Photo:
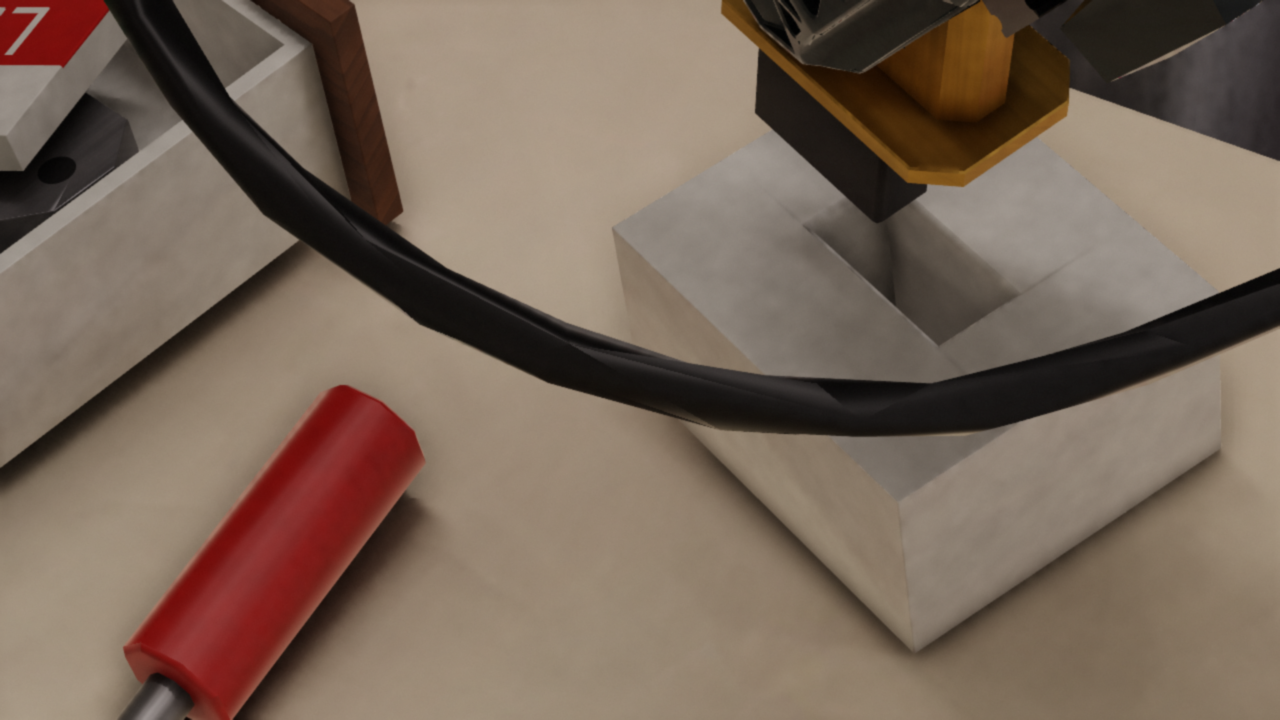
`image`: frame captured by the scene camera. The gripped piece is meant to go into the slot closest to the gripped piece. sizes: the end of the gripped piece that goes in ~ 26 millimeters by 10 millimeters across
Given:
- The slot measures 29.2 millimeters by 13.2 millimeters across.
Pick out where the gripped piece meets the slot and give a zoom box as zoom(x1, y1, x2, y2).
zoom(530, 0, 1060, 530)
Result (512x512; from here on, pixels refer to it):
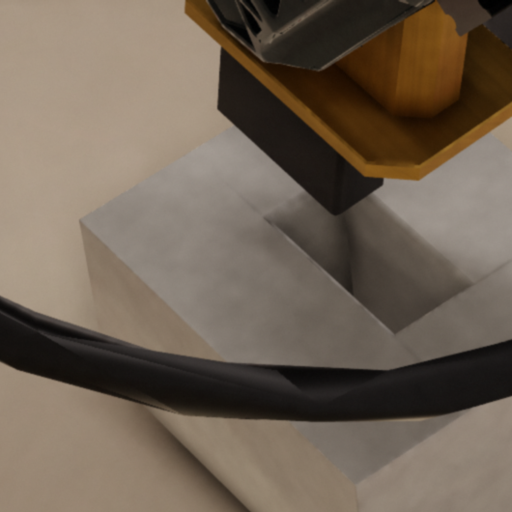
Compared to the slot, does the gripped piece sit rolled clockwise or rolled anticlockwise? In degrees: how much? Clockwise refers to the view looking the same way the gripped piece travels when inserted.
4° anticlockwise
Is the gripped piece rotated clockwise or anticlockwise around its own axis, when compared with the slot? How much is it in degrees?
4° anticlockwise
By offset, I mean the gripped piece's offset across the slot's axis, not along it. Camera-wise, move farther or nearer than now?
Nearer
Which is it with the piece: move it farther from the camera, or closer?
Move it closer to the camera, 4 mm.
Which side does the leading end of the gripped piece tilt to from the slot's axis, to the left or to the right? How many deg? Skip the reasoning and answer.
7° left
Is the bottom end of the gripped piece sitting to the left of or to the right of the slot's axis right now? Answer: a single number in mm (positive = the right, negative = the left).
-8
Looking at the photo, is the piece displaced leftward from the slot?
Yes
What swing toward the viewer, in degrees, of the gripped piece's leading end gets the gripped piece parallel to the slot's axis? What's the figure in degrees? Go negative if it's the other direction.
6
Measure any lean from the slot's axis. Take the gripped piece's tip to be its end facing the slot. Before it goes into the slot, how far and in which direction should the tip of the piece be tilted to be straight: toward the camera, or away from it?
6° toward the camera
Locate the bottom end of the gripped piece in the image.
(299, 147)
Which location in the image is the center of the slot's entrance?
(366, 249)
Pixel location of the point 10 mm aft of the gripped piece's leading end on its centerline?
(303, 102)
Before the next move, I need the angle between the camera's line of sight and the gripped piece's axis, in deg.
38
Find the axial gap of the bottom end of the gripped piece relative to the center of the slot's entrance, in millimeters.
19
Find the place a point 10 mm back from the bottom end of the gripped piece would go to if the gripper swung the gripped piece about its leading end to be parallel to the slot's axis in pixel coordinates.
(293, 98)
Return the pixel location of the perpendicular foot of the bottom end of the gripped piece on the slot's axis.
(358, 161)
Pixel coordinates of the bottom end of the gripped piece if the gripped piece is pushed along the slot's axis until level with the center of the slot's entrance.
(309, 235)
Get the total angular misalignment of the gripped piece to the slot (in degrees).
9
